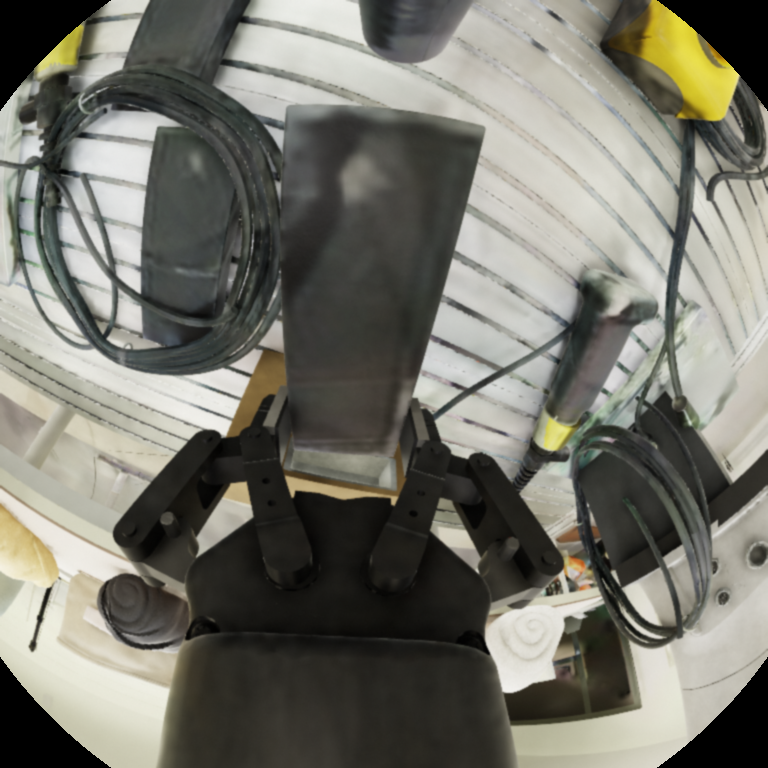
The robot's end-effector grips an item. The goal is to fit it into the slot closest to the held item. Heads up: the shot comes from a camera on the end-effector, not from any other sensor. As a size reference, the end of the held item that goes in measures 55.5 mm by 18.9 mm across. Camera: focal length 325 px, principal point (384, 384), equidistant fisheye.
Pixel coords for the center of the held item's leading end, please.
(344, 440)
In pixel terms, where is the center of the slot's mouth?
(343, 464)
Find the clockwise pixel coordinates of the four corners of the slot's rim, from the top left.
(296, 439), (390, 459), (391, 488), (290, 468)
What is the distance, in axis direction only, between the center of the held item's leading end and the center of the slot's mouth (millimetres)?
11.3
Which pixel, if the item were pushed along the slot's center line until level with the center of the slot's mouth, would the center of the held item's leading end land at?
(340, 452)
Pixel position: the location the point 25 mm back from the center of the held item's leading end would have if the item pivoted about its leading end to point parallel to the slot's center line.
(357, 410)
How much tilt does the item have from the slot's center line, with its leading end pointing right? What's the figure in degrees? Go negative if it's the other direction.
11
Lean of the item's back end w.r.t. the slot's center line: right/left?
Left
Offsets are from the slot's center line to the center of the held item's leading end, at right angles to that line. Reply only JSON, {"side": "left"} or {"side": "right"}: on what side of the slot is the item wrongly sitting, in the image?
{"side": "left"}
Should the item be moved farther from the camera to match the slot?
No
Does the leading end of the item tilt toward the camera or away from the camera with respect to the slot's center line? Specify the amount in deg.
8 degrees away
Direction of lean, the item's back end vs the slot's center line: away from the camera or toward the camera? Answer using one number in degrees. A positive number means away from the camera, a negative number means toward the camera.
-8
